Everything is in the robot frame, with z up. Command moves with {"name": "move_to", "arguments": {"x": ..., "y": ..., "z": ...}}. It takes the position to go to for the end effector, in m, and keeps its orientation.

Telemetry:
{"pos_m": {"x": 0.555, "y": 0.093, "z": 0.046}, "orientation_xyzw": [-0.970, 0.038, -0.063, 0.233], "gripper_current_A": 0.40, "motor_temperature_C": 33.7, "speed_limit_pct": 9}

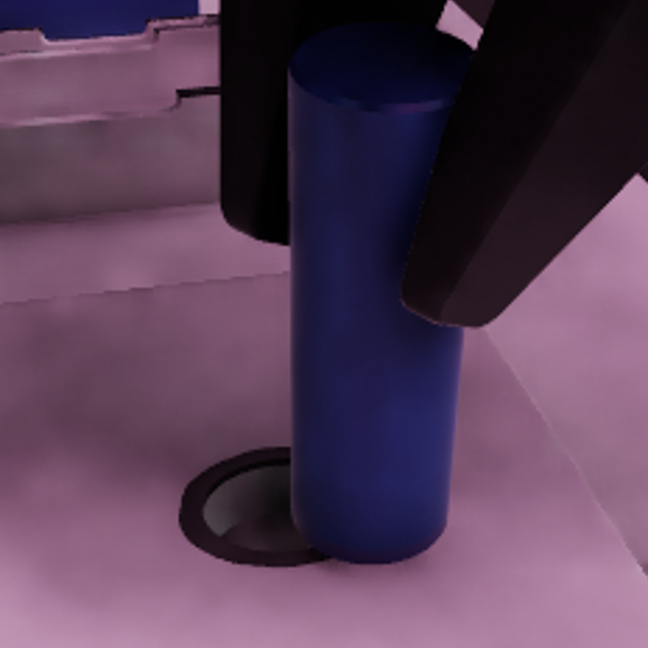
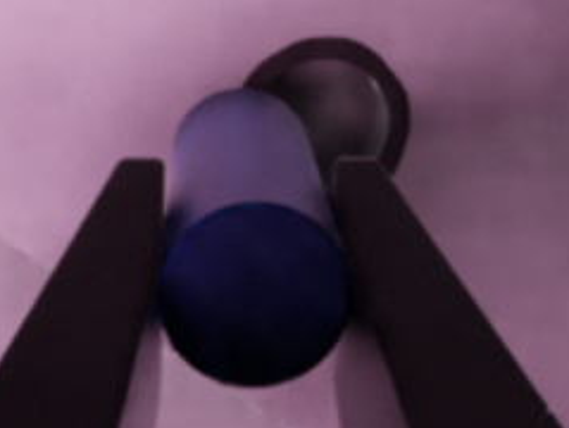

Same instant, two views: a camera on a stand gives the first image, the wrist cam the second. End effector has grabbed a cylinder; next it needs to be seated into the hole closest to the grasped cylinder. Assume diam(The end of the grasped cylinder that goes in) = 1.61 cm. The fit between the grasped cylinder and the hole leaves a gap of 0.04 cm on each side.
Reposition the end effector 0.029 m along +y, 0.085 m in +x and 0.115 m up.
{"name": "move_to", "arguments": {"x": 0.640, "y": 0.122, "z": 0.161}}
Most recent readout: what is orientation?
[-0.970, 0.038, -0.063, 0.233]
